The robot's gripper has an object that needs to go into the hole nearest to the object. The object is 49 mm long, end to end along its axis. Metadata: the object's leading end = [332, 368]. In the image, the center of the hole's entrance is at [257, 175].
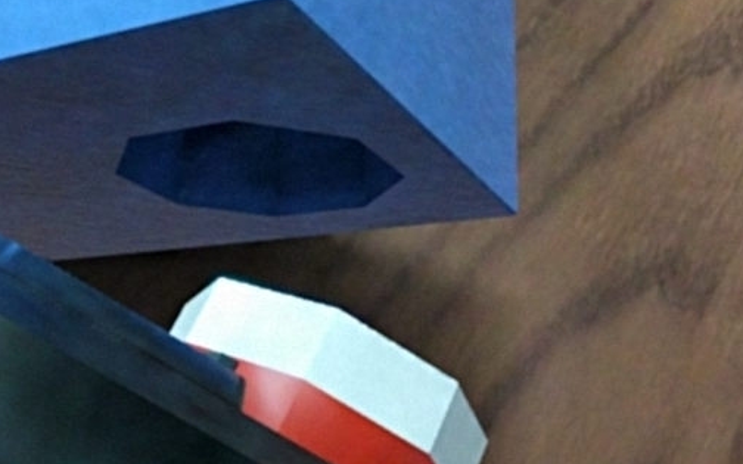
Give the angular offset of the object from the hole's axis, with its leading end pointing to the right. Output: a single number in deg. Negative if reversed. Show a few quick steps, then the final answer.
Leading end at [332, 368]
10 mm back along its center line: [300, 436]
If it were straight, that would be at [329, 446]
The difference has a component of 30.5 px to the left
At about 7.82 px/mm, that's 30.5 / 7.82 = 3.9 mm
Its rear end leans asin(3.9 / 10) = 23° that way, so its leading end points to the right
Answer: 23
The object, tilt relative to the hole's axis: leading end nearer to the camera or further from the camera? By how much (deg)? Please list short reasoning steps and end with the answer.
If it were straight, the object would be seen about 82° from end-on
It's seen about 73° from end-on
Its rear end leans 82 - 73 = 9° nearer to the camera, so its leading end points further from the camera
Answer: 9 degrees further
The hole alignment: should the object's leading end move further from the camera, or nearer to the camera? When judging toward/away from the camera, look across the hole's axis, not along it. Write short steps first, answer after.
Leading end at [332, 368], hole at [257, 175]
Gap along the axis ≈ 30.6 mm
Pushed straight in, it lands at [340, 149]
Its miss has a component of 29.4 px nearer to the camera
Scale that way ≈ 2.28 px/mm
Offset = 29.4 / 2.28 = 12.9 mm
Answer: Further
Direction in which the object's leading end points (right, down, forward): [0.43, -0.81, 0.39]
